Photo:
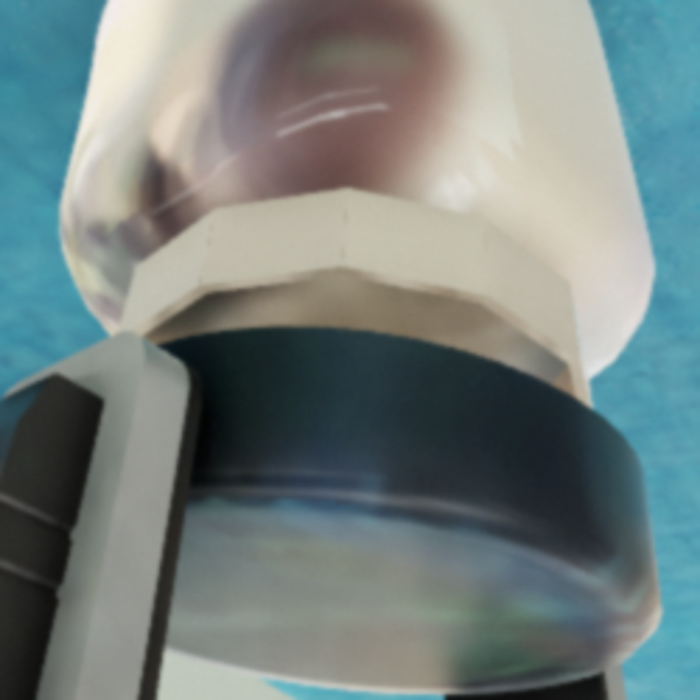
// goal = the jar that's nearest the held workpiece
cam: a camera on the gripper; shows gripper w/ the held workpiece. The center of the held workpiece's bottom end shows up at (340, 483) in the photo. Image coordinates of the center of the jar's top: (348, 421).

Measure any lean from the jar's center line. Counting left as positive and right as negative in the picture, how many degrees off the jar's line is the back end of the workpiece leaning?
3°

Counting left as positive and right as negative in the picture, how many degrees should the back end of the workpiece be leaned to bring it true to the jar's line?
-3°

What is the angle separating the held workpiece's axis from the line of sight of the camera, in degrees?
67

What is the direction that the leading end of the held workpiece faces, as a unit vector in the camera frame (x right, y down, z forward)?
[0.11, -0.75, 0.65]

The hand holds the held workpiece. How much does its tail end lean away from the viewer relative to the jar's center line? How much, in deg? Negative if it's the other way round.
+4

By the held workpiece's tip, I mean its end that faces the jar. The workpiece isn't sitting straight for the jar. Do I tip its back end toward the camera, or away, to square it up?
Toward

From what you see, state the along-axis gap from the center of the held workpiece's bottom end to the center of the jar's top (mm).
11.0

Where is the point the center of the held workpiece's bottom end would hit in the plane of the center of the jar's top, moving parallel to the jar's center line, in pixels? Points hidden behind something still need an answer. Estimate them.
(345, 398)

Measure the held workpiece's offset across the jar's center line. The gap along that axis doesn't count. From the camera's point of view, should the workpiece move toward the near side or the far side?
Toward the far side.

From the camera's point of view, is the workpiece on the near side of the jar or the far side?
The near side.

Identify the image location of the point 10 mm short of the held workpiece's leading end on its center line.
(329, 573)
